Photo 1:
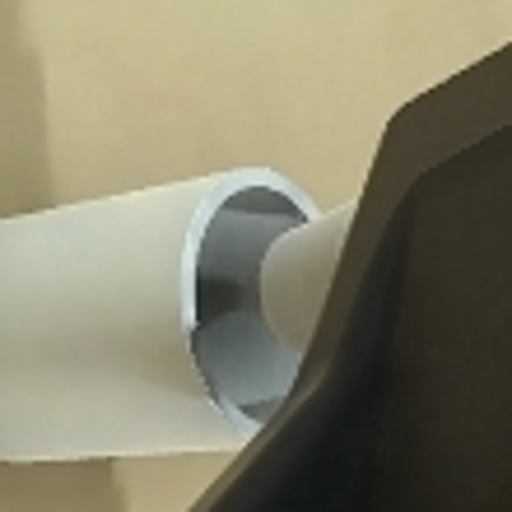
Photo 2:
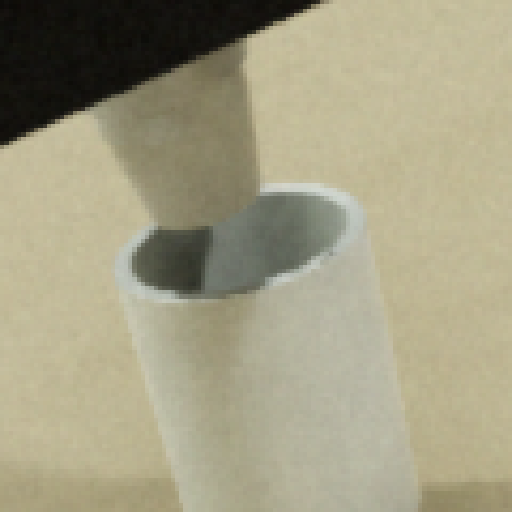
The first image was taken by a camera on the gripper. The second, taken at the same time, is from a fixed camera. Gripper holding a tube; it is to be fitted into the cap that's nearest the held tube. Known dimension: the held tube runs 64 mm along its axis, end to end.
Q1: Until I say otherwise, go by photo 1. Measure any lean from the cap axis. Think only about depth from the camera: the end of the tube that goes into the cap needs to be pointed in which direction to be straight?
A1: Toward the camera
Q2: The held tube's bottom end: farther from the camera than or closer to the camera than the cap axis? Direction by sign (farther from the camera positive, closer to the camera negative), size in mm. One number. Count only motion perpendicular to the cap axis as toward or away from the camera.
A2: -2
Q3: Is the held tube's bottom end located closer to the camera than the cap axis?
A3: Yes
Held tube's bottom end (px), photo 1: [295, 295]
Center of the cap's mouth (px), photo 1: [268, 305]
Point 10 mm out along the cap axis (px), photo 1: [420, 286]
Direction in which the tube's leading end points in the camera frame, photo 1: [-0.76, 0.21, 0.61]
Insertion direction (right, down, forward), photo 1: [-0.82, 0.17, 0.54]
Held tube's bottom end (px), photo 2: [209, 206]
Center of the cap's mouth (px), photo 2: [239, 241]
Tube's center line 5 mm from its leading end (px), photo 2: [183, 132]
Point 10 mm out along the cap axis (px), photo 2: [202, 86]
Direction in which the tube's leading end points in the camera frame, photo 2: [0.28, 0.89, 0.37]
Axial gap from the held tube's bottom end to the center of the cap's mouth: 3 mm
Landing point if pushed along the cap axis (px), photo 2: [220, 253]
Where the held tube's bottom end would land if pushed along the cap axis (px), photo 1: [250, 301]
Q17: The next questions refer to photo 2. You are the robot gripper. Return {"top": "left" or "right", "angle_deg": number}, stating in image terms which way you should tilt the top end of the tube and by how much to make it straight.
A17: {"top": "right", "angle_deg": 5}
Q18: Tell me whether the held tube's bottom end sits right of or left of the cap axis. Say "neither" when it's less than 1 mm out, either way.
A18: Left
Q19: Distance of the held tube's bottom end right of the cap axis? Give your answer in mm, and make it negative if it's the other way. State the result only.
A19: -1
